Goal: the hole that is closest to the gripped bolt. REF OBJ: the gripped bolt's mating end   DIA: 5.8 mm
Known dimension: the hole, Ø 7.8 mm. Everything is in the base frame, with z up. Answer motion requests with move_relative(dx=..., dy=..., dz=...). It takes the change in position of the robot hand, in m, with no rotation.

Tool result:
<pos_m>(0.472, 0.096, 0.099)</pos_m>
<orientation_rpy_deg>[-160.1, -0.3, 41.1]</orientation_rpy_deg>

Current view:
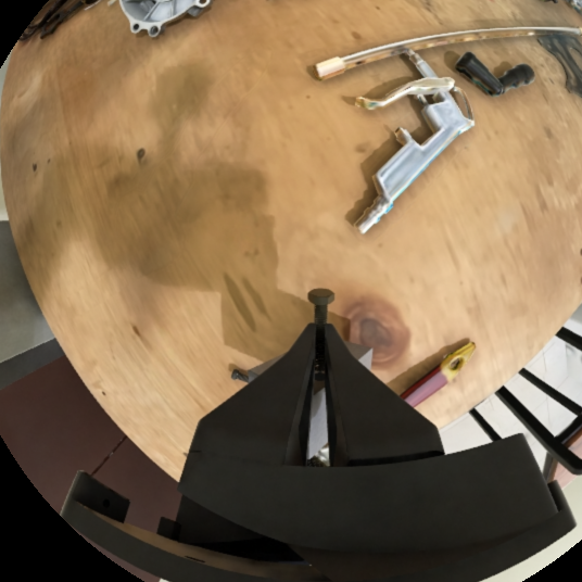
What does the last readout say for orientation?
[-160.1, -0.3, 41.1]
